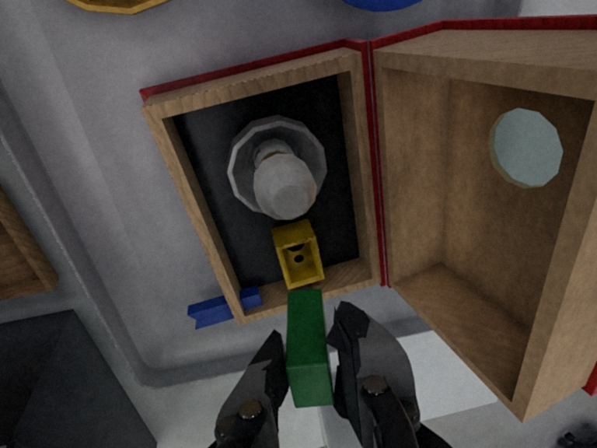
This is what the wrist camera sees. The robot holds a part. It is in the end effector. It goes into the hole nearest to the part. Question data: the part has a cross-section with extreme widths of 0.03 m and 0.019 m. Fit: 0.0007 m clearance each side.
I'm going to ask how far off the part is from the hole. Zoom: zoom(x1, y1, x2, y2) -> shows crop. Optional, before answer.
zoom(200, 210, 430, 440)
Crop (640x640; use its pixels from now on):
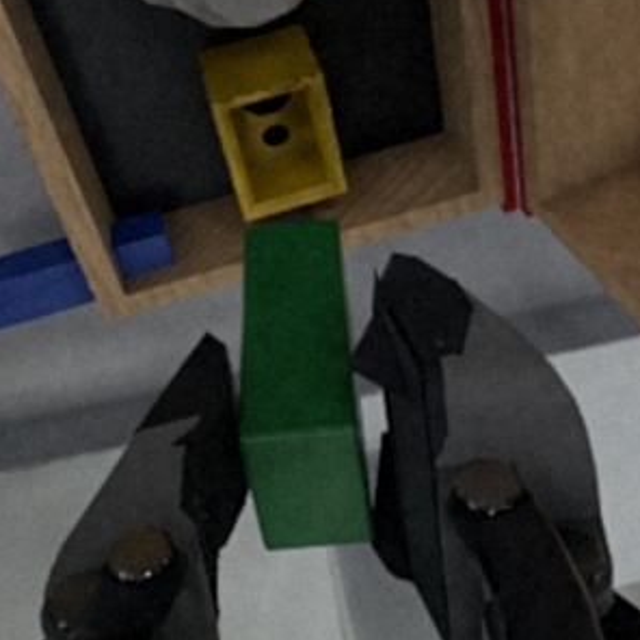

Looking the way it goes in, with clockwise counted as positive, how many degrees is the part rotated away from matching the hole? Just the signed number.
+4

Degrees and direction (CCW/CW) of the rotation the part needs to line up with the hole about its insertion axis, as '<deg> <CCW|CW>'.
4 CCW

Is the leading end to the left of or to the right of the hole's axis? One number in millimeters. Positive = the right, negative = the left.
-3

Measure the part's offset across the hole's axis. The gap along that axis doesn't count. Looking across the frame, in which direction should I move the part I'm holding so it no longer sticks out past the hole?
To the right.

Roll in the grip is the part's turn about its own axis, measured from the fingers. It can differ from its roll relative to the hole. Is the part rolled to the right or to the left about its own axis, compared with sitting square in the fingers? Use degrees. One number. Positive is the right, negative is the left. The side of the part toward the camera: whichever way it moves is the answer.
1

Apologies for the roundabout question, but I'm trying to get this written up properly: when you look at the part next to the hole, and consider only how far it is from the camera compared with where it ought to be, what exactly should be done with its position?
Move it farther from the camera

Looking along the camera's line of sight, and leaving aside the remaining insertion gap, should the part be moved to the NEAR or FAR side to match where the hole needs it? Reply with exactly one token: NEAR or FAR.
FAR

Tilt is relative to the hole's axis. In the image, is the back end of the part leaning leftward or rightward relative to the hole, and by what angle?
Leftward, 10°

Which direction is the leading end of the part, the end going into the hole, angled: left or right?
right

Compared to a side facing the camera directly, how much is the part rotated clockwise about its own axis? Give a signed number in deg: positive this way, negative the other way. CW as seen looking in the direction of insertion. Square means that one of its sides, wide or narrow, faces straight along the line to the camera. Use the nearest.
-6

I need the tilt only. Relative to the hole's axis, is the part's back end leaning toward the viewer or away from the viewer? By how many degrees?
5° toward

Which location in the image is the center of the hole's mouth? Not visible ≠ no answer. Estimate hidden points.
(282,150)

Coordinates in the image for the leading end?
(298,250)

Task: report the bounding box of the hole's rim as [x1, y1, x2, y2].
[222, 84, 337, 212]

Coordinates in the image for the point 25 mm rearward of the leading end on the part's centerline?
(302,340)

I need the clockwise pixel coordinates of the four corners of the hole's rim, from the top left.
(222,110), (314,84), (337,187), (252,212)

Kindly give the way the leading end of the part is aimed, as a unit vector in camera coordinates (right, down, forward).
[-0.01, -0.49, 0.87]

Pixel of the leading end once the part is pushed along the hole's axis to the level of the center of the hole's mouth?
(267,150)

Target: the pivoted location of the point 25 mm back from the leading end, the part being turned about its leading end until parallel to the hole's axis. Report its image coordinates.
(327,342)
